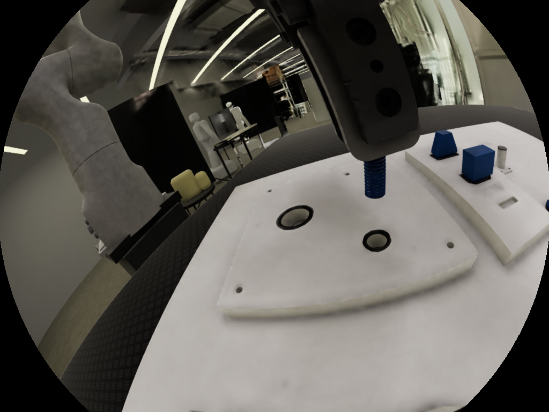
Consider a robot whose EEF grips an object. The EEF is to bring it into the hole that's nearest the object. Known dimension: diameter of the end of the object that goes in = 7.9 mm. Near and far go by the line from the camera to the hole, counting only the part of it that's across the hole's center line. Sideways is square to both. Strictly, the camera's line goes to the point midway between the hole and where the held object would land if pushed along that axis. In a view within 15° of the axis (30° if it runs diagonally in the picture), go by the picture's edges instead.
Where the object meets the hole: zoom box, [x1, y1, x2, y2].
[320, 130, 440, 250]
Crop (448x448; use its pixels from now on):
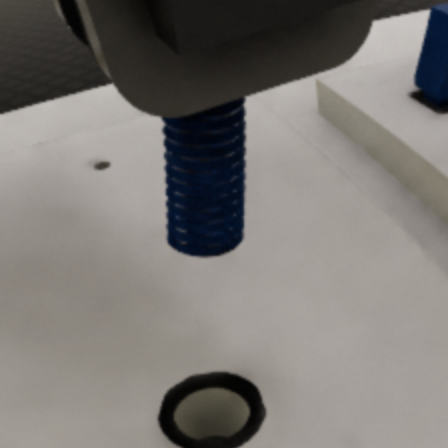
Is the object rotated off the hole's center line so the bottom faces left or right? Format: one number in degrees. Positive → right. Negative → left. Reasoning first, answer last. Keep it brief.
Bottom at (205, 236)
10 mm back along its center line: (204, 143)
If it were straight, that would be at (192, 144)
The difference has a component of 12.2 px right
At about 10.42 px/mm, that's 12.2 / 10.42 = 1.2 mm
Its tail end leans asin(1.2 / 10) = 7° that way, so its bottom points left
Answer: -7
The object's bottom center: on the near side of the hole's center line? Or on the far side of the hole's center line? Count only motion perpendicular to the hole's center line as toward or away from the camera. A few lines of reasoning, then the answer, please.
Bottom at (205, 236), hole at (211, 411)
Gap along the axis ≈ 20.7 mm
Pushed straight in, it lands at (216, 388)
Its miss has a component of 22.0 px to the far side
Scale that way ≈ 6.21 px/mm
Offset = 22.0 / 6.21 = 3.5 mm
Answer: Far side
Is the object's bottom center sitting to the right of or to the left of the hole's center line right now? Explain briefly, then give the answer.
Bottom at (205, 236), hole at (211, 411)
Gap along the axis ≈ 20.7 mm
Pushed straight in, it lands at (216, 388)
Its miss has a component of 6.1 px right
Scale that way ≈ 8.45 px/mm
Offset = 6.1 / 8.45 = 0.7 mm
Answer: Right
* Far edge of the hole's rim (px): (210, 383)
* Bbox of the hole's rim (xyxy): [173, 383, 249, 440]
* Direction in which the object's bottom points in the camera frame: [0.26, 0.82, 0.51]
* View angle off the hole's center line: 44°
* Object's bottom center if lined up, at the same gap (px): (200, 257)
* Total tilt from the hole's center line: 7°
